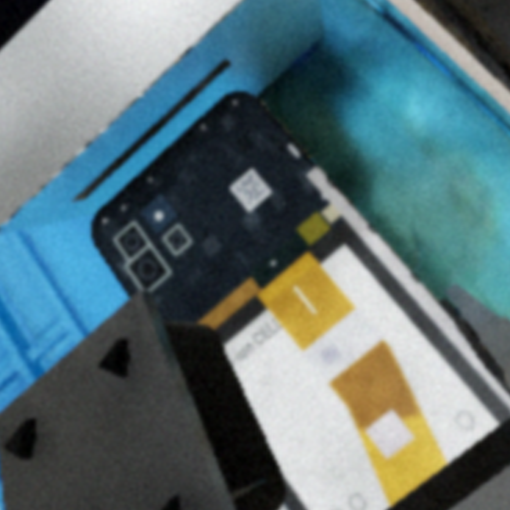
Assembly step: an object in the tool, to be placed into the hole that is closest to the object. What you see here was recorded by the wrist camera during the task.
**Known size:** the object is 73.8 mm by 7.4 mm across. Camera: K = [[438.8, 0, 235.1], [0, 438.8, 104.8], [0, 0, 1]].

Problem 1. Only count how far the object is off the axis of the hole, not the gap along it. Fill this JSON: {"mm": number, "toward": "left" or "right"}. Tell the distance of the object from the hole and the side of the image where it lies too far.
{"mm": 1.6, "toward": "left"}
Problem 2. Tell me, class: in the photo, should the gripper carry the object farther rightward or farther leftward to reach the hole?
It should carry it farther rightward.
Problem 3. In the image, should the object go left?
No
